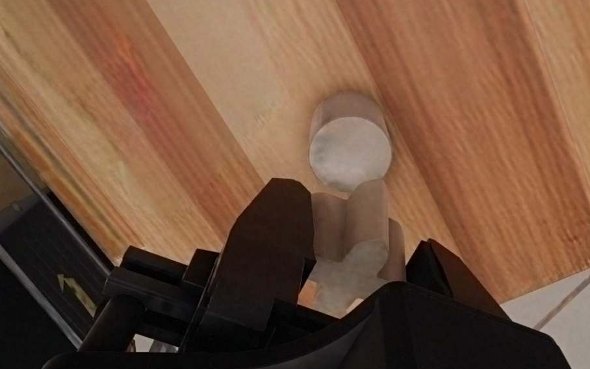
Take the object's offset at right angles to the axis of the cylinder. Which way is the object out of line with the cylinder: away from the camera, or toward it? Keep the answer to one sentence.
It is out of line away from the camera.
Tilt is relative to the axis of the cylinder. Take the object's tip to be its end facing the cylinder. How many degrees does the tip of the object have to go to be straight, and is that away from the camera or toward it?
10°, away from the camera
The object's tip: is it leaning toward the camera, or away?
toward
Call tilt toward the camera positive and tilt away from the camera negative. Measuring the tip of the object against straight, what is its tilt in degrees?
+10°
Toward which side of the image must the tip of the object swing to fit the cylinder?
Left
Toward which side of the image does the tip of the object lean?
Right
